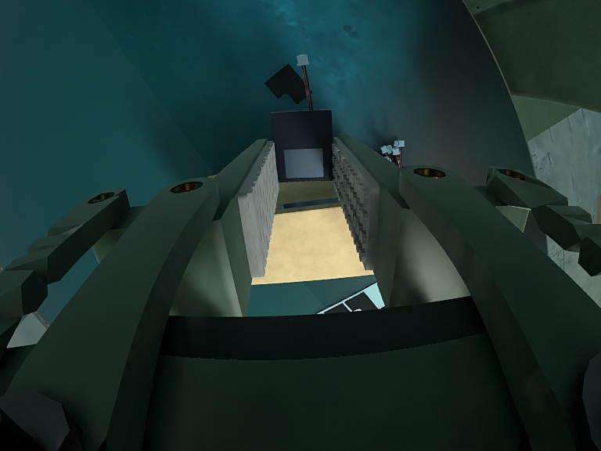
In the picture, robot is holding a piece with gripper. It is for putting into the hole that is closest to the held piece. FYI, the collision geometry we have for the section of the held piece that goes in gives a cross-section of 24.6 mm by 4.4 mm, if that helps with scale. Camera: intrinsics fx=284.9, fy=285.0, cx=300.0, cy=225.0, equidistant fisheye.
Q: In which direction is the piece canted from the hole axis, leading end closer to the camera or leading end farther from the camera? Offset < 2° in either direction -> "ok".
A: Farther
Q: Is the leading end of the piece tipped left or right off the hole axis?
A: Left
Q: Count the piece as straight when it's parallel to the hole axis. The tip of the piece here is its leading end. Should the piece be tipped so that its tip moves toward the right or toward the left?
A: Its tip should move toward the right.
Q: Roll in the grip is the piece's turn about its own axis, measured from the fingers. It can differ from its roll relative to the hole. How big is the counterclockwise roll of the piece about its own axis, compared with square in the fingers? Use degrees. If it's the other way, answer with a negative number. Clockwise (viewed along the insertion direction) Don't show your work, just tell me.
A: -5
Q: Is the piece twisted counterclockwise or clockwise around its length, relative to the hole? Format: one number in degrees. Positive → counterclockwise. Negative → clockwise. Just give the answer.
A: 0
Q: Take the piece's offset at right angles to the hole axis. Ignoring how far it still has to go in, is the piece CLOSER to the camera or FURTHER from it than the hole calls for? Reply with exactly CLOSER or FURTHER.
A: CLOSER
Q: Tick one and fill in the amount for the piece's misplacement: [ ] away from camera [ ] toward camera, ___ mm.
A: Toward camera, 2.9 mm
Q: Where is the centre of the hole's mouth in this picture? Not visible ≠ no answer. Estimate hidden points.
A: (309, 203)
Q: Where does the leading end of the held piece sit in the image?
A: (305, 179)
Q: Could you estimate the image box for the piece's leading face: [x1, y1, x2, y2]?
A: [277, 177, 333, 182]
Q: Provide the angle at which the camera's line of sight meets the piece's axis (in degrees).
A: 69°
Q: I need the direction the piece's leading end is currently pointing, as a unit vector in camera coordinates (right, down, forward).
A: [0.06, 0.87, 0.50]
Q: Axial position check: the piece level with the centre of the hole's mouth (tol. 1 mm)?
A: No
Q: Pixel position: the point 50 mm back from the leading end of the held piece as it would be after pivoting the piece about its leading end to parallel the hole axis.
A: (285, 65)
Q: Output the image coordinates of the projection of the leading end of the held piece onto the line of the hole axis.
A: (305, 177)
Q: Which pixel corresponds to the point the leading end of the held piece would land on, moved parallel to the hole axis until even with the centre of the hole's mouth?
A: (309, 205)
